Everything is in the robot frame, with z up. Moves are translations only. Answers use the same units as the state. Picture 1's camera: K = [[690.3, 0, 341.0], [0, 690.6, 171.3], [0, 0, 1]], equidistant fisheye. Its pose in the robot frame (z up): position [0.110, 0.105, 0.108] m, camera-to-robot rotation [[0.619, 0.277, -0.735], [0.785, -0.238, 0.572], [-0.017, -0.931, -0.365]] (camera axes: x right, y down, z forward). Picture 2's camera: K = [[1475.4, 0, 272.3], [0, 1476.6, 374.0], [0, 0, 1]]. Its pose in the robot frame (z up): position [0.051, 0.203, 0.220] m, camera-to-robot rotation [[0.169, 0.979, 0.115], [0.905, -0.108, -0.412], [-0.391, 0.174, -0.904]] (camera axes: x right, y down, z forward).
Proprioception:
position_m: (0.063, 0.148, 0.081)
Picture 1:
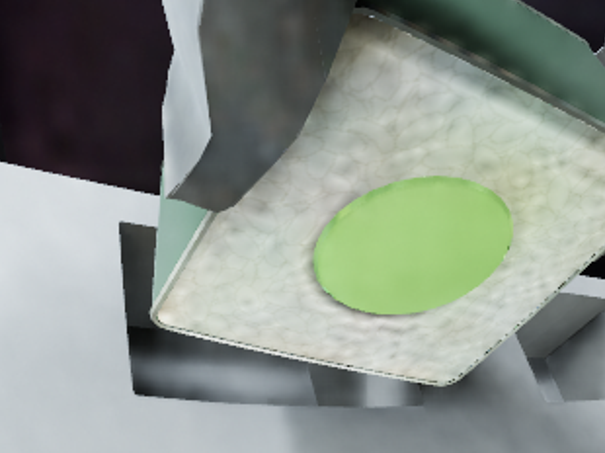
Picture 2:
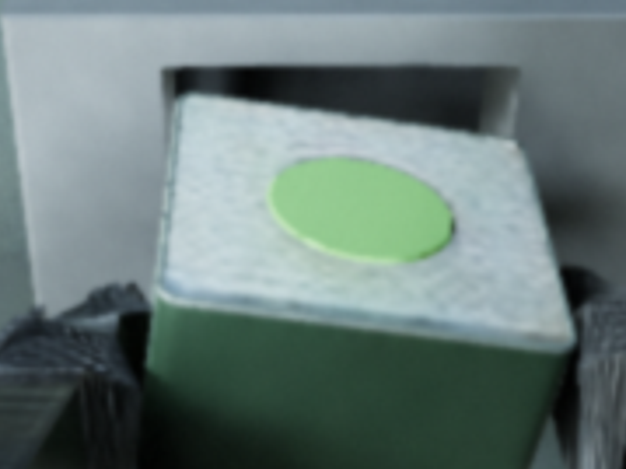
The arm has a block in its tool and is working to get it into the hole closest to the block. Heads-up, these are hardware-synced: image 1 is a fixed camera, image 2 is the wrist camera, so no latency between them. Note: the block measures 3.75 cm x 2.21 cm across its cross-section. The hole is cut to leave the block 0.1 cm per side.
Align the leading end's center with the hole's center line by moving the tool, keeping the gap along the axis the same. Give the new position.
(0.063, 0.149, 0.081)
